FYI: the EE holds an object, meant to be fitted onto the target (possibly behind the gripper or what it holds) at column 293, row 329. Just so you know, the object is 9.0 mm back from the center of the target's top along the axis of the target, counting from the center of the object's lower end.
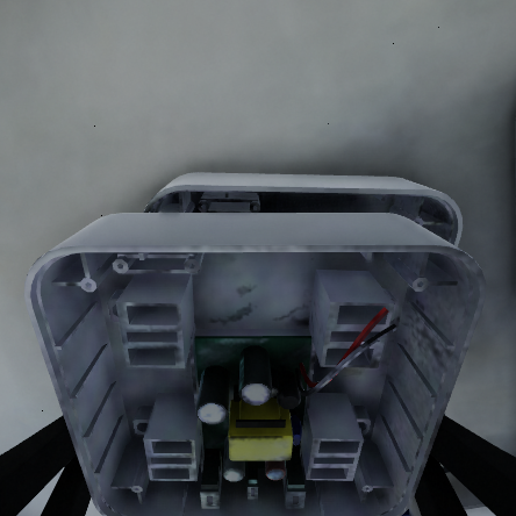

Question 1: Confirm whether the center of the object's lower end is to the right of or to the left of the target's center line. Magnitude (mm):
14 mm left
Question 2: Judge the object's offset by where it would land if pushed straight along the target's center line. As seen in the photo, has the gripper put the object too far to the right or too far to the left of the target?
It has put it too far to the left.
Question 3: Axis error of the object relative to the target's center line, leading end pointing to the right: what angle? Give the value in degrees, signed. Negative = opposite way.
0.4
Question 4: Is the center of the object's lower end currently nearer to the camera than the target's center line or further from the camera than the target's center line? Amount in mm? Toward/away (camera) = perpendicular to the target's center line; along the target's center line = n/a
2 mm further
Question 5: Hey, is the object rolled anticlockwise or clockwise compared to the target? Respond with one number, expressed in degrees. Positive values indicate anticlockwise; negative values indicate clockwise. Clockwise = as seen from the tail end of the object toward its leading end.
1.3
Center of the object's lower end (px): [252, 357]
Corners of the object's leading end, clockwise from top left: [69, 212], [436, 211], [374, 455], [127, 456]
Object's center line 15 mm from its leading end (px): [252, 394]
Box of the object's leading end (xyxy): [69, 211, 436, 456]
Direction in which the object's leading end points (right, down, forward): [0.00, -0.43, 0.90]
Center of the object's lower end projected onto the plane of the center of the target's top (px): [251, 340]
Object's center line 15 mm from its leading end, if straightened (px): [253, 394]
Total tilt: 0.4°
